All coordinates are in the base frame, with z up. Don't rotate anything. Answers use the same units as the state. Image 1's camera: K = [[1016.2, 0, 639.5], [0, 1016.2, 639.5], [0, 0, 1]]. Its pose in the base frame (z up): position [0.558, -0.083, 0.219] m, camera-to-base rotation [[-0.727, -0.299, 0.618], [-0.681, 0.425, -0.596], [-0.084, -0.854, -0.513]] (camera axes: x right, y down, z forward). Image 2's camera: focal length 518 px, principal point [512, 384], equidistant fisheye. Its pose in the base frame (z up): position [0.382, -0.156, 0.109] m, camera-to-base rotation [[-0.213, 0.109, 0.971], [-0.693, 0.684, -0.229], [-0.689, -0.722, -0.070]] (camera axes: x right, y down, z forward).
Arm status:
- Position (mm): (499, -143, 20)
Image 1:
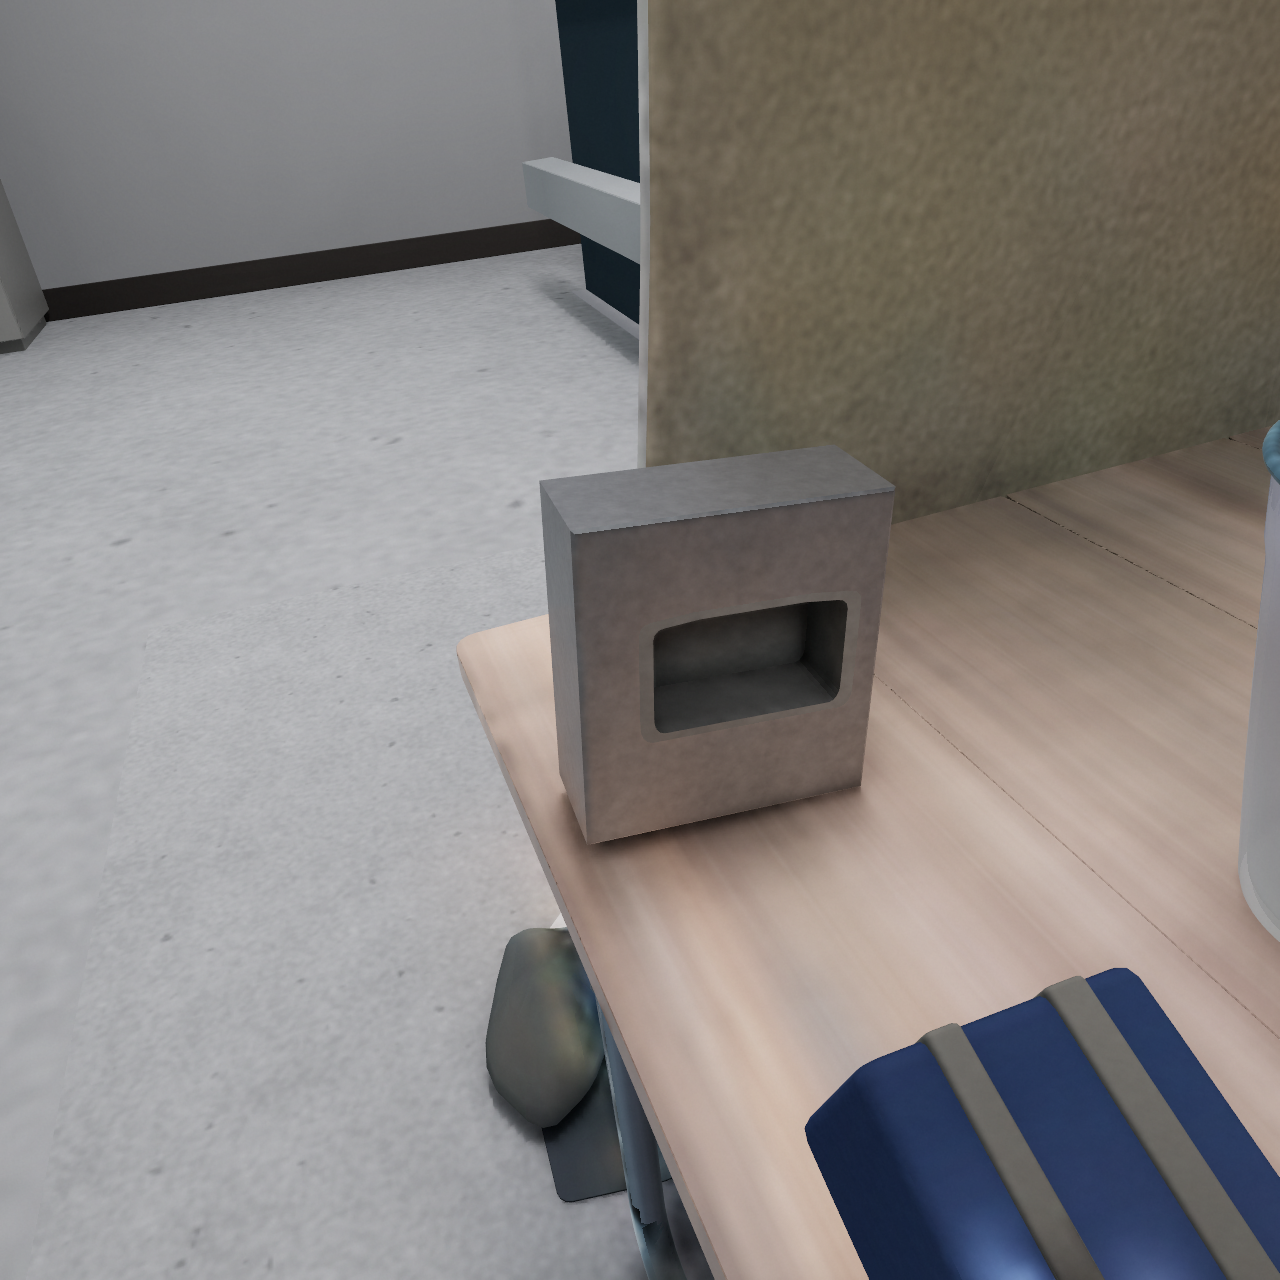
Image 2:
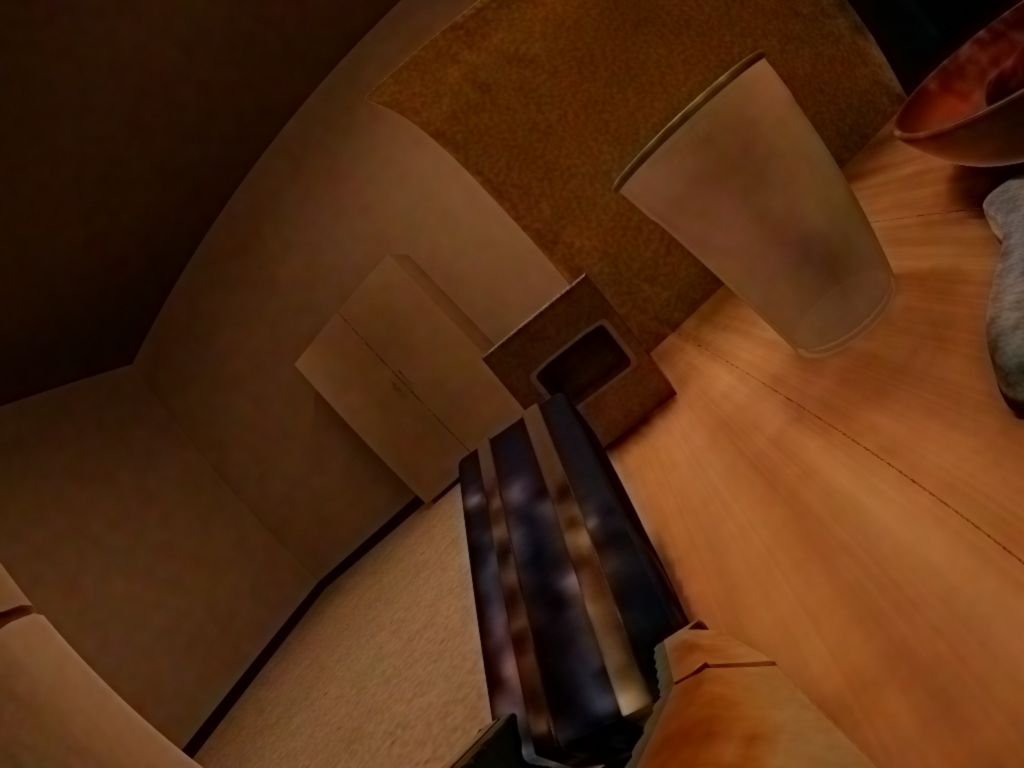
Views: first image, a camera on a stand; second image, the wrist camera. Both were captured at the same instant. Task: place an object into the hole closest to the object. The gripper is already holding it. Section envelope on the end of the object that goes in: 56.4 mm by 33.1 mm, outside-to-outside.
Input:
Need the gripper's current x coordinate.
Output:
499

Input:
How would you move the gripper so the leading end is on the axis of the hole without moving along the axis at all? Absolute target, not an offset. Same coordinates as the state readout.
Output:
(490, -159, 9)
